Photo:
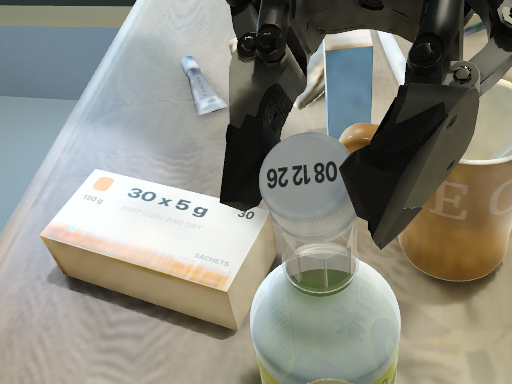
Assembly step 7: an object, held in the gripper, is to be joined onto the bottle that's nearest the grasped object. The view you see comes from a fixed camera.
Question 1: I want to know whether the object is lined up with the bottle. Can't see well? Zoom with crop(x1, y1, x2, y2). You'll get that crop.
crop(230, 130, 400, 300)
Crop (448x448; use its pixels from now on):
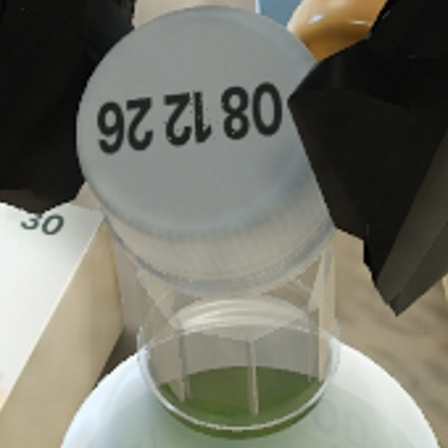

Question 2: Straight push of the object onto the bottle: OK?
No. Tilt the object's top 7.8 degrees right and 22.1 degrees away from the camera, pivoting on its bottom. Then push it straight on.

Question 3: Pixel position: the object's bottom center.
(227, 181)

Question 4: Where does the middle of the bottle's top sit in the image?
(234, 263)

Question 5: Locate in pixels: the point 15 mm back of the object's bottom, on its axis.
(207, 137)

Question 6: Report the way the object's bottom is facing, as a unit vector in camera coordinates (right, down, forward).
[0.25, 0.36, 0.90]

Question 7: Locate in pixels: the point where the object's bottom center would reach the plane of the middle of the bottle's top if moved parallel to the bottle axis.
(232, 259)

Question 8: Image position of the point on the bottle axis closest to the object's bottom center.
(229, 184)

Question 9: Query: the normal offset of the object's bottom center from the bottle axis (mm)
1 mm
